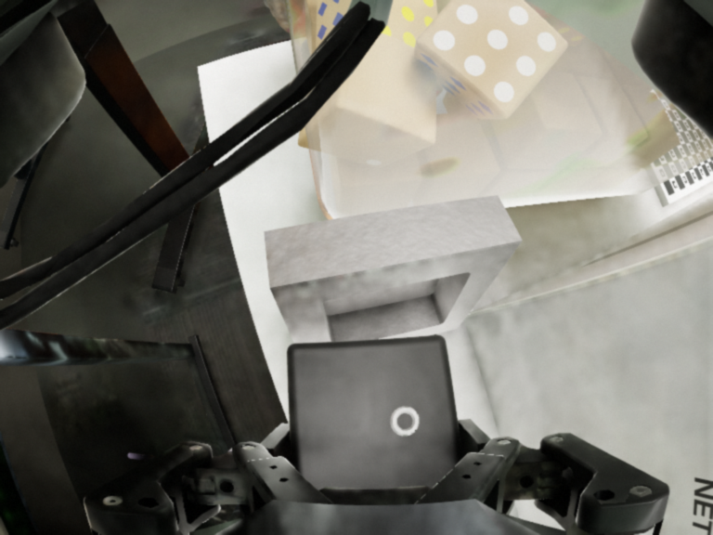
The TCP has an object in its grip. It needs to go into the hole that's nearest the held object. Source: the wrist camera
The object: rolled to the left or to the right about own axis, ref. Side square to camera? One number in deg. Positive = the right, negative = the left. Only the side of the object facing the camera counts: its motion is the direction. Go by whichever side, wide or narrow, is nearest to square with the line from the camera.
10.6
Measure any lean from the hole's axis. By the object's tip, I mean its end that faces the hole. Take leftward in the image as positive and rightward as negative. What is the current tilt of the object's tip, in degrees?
-7.5°
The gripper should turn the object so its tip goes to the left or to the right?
So the tip goes to the left.
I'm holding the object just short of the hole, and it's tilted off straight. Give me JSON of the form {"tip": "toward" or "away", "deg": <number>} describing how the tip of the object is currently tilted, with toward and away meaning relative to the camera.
{"tip": "toward", "deg": 2.0}
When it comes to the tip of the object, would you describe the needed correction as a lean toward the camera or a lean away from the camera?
Away
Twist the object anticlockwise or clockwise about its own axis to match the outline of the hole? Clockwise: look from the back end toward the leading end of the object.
Anticlockwise
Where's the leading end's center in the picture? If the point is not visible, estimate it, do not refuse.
(360, 355)
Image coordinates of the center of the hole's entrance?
(394, 315)
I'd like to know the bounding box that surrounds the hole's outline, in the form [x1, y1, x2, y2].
[320, 270, 477, 349]
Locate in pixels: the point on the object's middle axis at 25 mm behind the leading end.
(365, 401)
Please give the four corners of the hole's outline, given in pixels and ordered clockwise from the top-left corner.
(320, 301), (477, 270), (442, 324), (328, 349)
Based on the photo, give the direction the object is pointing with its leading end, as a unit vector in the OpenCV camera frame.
[-0.10, -0.89, 0.45]
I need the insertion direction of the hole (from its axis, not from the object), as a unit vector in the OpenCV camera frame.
[-0.22, -0.85, 0.49]
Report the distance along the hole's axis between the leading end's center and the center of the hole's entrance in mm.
17.6 mm
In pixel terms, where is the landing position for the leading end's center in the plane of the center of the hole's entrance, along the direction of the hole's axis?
(353, 326)
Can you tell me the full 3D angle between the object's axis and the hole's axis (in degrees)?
7.8
